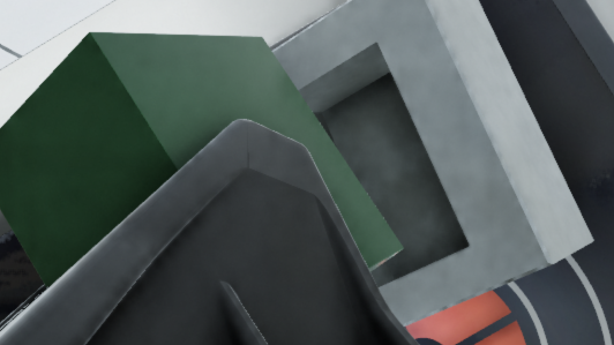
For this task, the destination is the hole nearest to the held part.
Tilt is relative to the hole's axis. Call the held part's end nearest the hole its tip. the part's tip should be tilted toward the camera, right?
yes
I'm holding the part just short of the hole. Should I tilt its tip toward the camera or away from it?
Toward the camera.
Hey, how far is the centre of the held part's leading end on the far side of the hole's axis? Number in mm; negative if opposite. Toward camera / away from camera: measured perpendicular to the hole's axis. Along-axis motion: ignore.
0
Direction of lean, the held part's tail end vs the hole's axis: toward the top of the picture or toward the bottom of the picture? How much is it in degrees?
Down, 5°
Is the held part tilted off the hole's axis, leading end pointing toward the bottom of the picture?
No
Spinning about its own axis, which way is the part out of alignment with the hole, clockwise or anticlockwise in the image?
It's out anticlockwise.
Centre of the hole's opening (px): (360, 174)
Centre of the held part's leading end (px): (273, 187)
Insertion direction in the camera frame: [0.47, -0.06, 0.88]
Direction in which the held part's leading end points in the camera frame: [0.42, -0.14, 0.90]
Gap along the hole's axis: 28 mm
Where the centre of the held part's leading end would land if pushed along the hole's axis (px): (358, 176)
